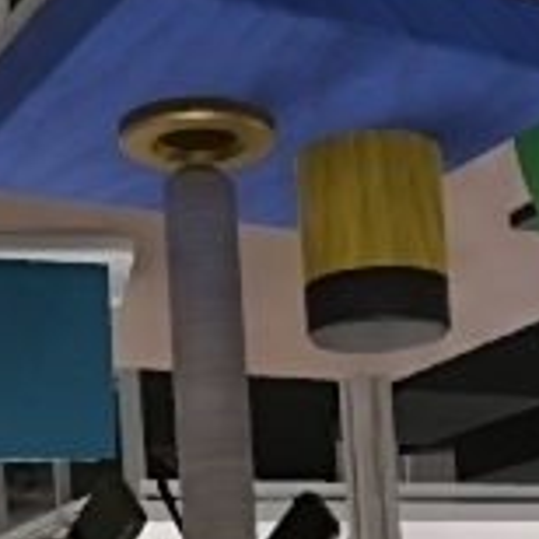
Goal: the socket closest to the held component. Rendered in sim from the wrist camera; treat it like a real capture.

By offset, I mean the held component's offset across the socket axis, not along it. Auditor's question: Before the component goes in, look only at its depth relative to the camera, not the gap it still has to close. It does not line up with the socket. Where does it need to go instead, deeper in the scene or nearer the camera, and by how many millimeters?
Nearer the camera, 2.4 mm
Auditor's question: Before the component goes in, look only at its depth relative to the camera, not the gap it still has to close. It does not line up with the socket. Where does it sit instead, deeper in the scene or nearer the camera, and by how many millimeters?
Deeper in the scene, 2.4 mm
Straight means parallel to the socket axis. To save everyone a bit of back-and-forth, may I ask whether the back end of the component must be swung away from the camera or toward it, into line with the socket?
Away
